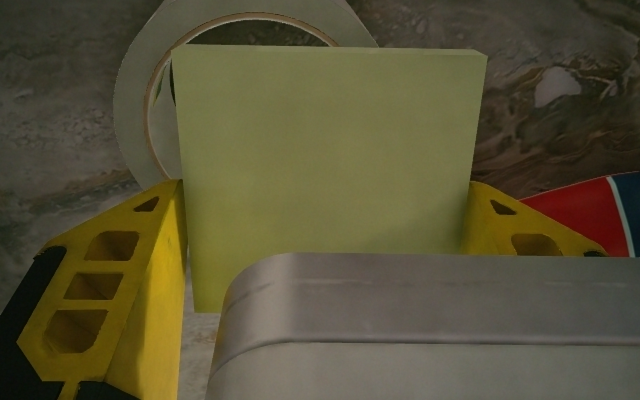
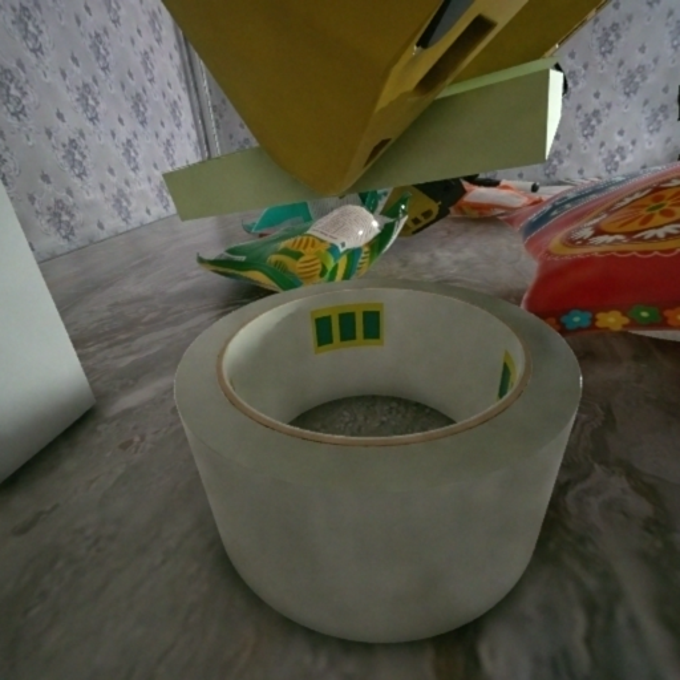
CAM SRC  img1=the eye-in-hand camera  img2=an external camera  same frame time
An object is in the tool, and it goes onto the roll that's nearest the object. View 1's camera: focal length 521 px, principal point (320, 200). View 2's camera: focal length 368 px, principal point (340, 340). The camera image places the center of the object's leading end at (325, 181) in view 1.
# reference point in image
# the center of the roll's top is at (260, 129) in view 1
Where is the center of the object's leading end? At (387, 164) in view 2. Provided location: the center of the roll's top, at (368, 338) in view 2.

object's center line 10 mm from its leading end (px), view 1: (326, 195)
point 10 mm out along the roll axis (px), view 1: (260, 141)
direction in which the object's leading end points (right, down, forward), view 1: [-0.02, -0.40, 0.91]
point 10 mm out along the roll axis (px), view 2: (367, 303)
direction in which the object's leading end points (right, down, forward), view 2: [0.22, 0.85, 0.47]
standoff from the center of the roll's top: 41 mm
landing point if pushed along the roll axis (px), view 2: (387, 310)
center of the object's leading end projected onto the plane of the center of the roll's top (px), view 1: (312, 124)
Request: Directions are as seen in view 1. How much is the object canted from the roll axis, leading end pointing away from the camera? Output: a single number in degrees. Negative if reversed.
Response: 8.2
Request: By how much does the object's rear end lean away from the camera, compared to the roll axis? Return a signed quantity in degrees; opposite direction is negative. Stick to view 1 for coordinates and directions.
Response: -8.2
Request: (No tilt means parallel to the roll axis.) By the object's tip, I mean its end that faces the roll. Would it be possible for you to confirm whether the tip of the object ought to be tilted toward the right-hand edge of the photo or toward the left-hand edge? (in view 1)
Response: It ought to be tilted toward the left-hand edge.
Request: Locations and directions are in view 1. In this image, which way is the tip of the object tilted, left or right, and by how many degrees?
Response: Right, 4.2 degrees
